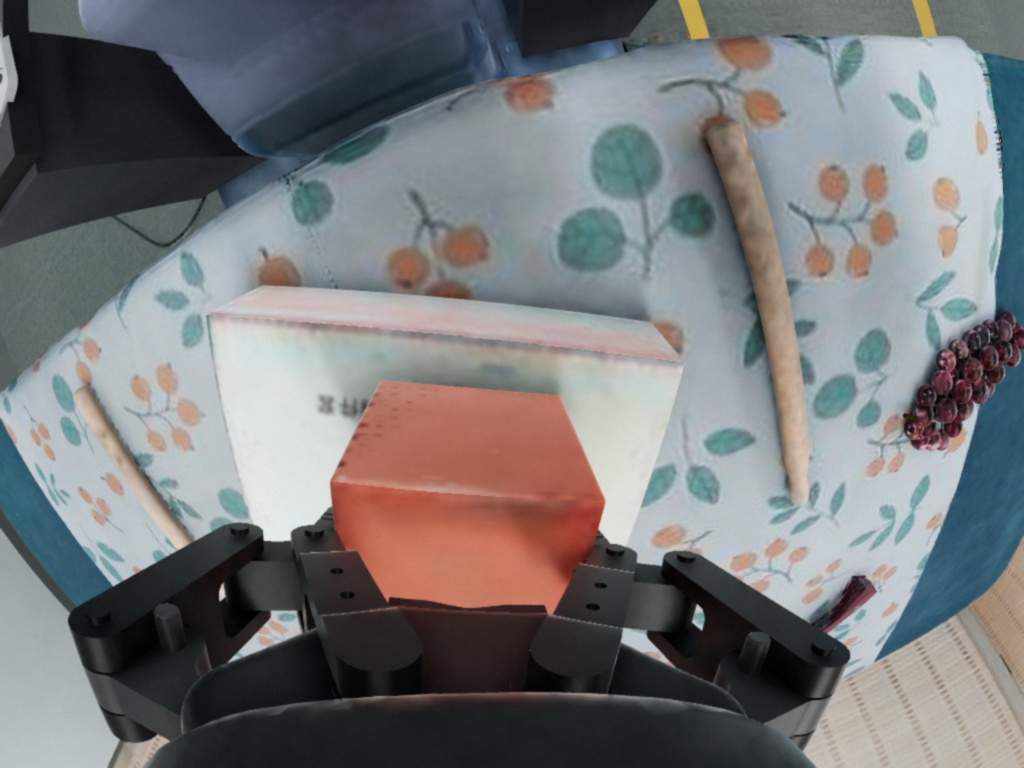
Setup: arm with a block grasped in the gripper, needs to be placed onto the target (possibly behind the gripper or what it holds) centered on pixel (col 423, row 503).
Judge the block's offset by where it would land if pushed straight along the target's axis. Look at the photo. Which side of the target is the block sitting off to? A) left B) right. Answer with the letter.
B
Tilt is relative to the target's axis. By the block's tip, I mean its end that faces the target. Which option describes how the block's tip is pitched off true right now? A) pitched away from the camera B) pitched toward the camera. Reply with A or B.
A
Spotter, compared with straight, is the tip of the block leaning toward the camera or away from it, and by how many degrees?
Away from the camera, 5°
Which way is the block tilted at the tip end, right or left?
Left
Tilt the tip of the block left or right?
Right
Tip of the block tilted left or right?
Left
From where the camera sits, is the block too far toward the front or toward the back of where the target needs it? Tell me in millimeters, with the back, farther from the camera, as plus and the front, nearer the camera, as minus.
-33.6 mm
